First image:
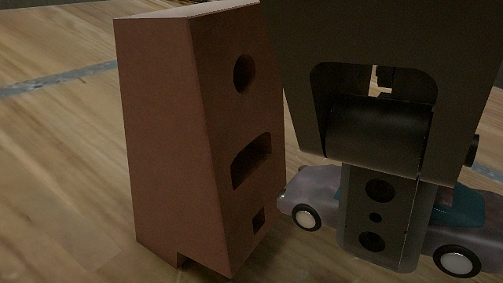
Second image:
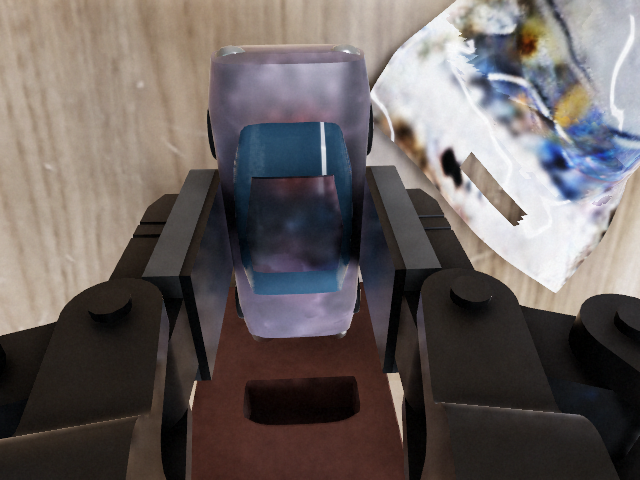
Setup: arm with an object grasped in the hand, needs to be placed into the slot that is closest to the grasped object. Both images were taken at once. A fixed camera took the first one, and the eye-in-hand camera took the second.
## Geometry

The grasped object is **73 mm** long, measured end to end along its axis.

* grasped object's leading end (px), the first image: (287, 185)
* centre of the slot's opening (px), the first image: (252, 156)
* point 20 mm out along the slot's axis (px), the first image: (297, 168)
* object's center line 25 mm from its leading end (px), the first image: (350, 200)
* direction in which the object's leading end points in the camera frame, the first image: [-0.84, -0.13, 0.53]
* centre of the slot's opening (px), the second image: (301, 400)
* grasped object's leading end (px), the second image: (299, 333)
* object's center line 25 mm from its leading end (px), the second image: (296, 262)
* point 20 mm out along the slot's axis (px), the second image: (300, 348)
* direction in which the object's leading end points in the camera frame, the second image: [0.00, 0.78, 0.63]
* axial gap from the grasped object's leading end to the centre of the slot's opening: 1.52 cm
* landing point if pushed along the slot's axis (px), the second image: (301, 371)
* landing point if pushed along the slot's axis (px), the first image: (254, 175)
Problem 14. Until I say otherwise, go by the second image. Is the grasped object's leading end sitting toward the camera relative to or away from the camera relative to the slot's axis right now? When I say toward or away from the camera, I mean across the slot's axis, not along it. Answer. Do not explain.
away
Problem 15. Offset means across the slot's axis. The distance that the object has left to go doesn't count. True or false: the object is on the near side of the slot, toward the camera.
False
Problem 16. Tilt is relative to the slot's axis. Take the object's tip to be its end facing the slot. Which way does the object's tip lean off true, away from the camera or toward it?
Away
